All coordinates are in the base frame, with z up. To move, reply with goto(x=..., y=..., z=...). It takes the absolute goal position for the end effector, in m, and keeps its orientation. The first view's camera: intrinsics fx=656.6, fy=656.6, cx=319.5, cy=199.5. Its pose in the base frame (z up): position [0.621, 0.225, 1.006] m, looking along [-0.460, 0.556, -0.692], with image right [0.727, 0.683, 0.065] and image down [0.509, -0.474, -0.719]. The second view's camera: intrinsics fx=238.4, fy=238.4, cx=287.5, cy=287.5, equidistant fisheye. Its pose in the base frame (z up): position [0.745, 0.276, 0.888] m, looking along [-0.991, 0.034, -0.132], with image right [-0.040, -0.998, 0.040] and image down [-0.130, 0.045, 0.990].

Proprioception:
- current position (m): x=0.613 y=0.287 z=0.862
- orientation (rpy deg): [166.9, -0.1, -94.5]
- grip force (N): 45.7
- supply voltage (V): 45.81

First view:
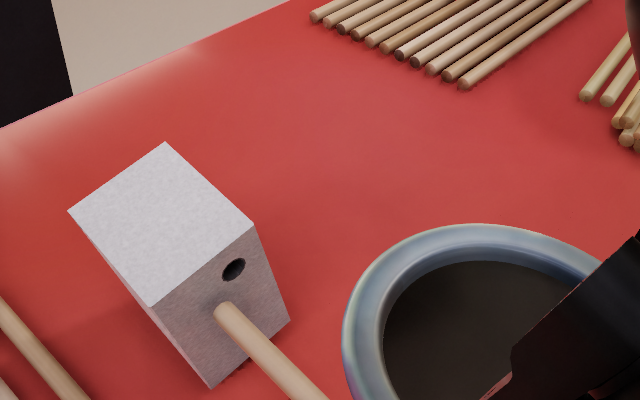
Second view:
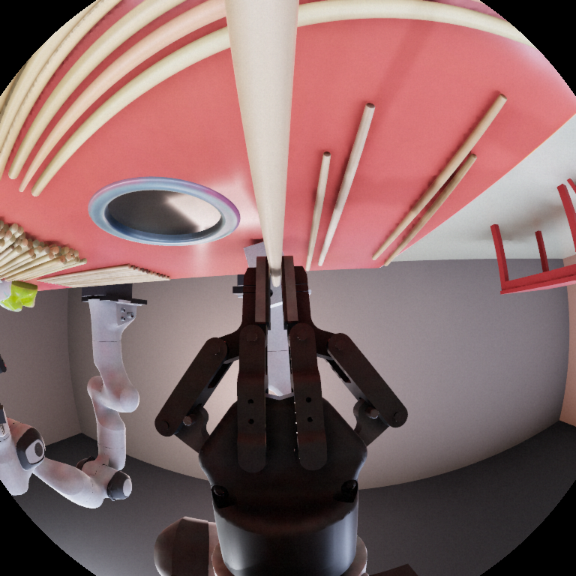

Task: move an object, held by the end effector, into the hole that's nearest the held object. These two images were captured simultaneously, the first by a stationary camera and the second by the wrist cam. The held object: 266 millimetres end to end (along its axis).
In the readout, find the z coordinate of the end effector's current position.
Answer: 0.862
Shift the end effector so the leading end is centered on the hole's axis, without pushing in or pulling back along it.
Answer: goto(x=0.614, y=0.294, z=0.870)
